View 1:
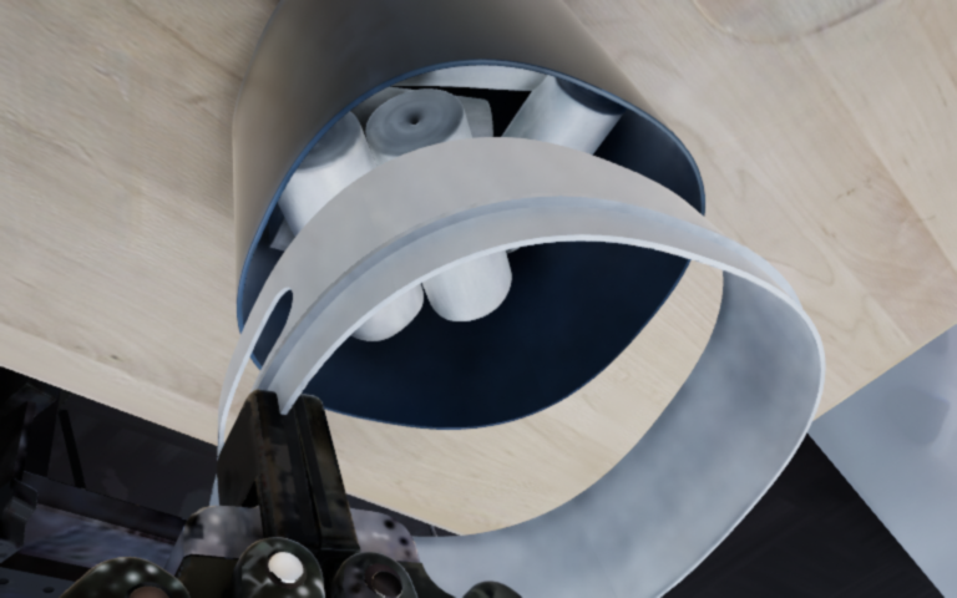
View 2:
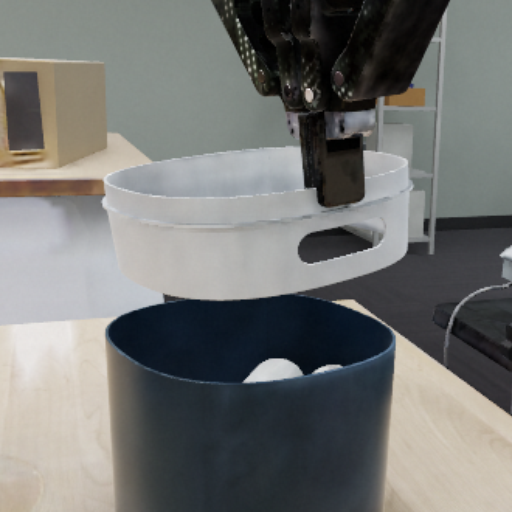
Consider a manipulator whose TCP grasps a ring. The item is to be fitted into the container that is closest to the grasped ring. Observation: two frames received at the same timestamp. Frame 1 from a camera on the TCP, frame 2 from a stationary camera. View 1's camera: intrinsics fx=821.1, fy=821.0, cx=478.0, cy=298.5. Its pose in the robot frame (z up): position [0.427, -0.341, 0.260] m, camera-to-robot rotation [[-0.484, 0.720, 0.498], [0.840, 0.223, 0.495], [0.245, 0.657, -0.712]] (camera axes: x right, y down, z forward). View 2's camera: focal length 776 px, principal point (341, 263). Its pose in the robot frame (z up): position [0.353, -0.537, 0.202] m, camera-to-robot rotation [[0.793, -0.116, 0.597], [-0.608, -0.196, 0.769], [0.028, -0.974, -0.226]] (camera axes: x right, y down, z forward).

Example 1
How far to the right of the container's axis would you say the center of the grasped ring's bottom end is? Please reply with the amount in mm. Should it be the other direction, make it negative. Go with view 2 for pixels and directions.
+5
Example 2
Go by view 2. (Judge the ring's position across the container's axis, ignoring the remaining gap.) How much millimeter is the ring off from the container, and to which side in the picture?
5 mm to the right
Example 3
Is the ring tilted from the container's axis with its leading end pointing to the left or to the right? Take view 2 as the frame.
Right
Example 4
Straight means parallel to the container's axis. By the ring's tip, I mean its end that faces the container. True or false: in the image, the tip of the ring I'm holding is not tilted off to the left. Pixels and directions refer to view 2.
True
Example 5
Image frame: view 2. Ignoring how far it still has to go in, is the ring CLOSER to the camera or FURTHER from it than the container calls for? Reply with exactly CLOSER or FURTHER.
CLOSER
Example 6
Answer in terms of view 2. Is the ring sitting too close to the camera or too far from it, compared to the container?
Too close
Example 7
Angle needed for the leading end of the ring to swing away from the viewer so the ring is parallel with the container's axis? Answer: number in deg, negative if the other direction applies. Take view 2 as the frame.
-3
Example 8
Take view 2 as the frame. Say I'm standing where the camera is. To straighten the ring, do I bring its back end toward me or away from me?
Away
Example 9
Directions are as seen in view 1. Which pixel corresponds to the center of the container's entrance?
(478, 278)
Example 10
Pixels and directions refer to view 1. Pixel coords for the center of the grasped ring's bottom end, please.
(485, 373)
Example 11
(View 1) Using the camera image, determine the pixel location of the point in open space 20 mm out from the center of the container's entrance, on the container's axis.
(495, 324)
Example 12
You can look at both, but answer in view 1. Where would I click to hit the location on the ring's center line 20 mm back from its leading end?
(511, 428)
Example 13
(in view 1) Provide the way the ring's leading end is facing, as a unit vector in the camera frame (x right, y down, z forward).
[-0.30, -0.59, 0.75]
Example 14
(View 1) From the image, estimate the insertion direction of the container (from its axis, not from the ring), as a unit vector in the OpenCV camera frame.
[-0.25, -0.66, 0.71]
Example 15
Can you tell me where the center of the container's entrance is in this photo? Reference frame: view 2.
(251, 331)
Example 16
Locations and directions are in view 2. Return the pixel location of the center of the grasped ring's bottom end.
(262, 253)
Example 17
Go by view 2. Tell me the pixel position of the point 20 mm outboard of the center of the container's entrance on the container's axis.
(251, 292)
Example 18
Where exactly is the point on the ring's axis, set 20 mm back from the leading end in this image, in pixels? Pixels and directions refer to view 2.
(259, 212)
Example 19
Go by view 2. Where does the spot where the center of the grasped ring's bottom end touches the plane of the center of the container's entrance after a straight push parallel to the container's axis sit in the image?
(262, 336)
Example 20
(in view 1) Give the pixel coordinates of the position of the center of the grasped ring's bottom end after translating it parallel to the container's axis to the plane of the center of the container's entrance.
(450, 272)
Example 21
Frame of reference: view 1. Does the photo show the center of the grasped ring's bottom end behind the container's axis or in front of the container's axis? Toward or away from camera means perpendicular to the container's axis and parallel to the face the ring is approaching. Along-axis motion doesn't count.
In front
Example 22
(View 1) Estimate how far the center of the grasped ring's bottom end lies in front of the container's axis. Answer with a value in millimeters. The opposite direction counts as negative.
+6
